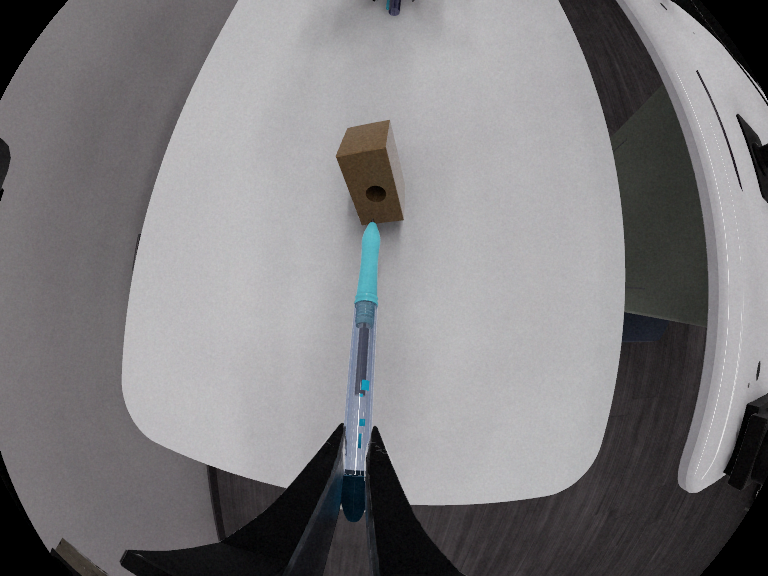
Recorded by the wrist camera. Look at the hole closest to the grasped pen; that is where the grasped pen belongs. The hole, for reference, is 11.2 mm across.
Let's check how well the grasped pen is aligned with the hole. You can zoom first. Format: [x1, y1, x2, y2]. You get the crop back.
[330, 160, 430, 260]
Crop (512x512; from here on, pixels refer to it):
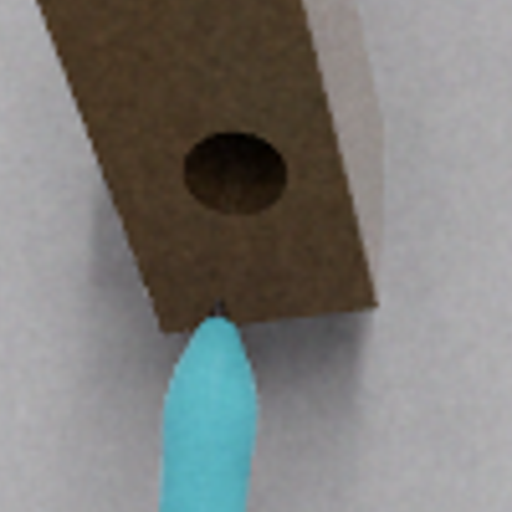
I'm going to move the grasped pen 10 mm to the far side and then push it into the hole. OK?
No. That move goes the wrong way. Tilt the grasped pen's tail end 2° left, pivoting on its leading end. Move the grasped pen 10 mm to the near side. Then slide it straight in.
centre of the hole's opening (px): [235, 174]
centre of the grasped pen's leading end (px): [220, 299]
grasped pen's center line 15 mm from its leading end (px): [211, 401]
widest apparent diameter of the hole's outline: 105 px
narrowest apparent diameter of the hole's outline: 83 px
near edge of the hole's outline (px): [241, 132]
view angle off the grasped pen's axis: 43°
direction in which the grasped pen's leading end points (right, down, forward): [0.03, -0.83, 0.55]
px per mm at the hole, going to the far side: 7.4
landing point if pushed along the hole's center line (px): [228, 243]
